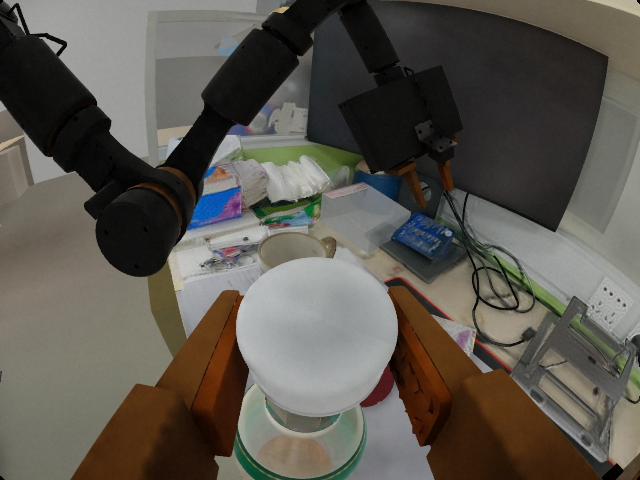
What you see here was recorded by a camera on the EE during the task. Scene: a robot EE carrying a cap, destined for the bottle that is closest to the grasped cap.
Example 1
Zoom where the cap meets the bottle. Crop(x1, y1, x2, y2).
crop(190, 210, 460, 480)
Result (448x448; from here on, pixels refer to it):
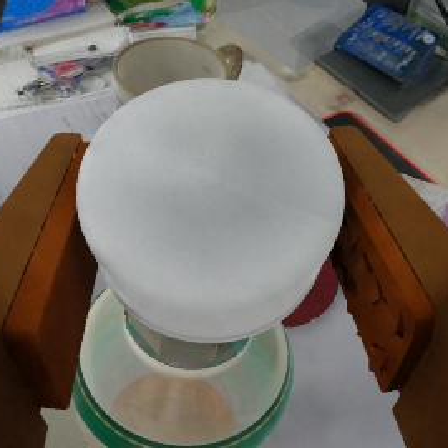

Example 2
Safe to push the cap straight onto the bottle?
Not yet. Swing the cap's rear end 4° to the right and 12° further from the camera, pivoting on its lower end. Move the cap 1 mm to the left and 4 mm further from the camera. Then push it straight on.

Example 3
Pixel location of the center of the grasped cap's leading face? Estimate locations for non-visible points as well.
(210, 233)

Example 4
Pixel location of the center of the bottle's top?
(193, 290)

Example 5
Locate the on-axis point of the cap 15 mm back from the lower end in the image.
(210, 179)

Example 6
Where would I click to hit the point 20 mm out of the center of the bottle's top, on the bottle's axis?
(203, 232)

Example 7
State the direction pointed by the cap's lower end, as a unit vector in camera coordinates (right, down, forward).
[-0.02, 0.72, 0.69]

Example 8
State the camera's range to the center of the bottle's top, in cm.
8.7 cm

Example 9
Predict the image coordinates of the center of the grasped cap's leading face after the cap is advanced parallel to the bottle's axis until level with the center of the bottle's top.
(194, 311)

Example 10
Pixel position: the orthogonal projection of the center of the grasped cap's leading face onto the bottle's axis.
(207, 208)

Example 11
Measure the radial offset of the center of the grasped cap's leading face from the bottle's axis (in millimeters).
4 mm

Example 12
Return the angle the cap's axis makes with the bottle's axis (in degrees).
12°
